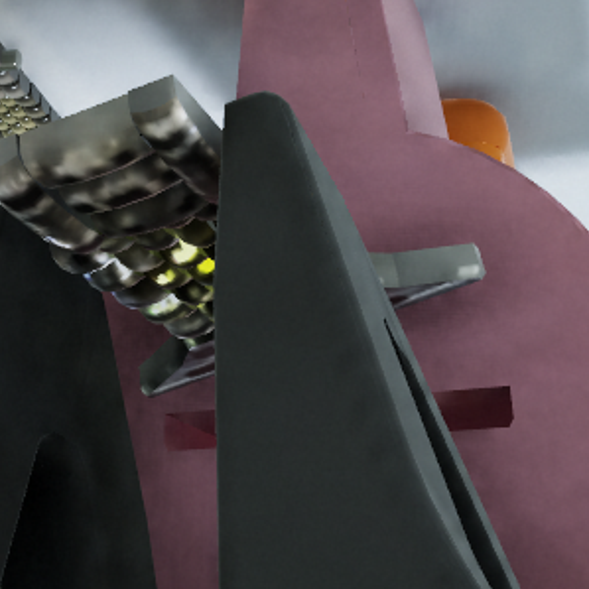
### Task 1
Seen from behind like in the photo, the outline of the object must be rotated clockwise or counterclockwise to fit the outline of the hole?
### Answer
clockwise

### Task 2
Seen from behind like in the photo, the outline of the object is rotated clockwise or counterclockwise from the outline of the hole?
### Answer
counterclockwise

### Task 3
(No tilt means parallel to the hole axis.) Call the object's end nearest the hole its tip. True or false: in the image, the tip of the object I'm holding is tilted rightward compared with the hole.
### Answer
True

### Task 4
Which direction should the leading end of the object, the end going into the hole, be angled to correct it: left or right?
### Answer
left

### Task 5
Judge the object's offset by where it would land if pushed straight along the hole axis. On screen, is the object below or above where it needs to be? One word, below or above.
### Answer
above

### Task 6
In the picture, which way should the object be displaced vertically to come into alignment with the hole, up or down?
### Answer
Down

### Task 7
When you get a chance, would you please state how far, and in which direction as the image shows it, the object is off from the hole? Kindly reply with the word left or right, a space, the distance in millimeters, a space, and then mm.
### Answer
right 1.2 mm

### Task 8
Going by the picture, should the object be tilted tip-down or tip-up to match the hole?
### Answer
tip-up
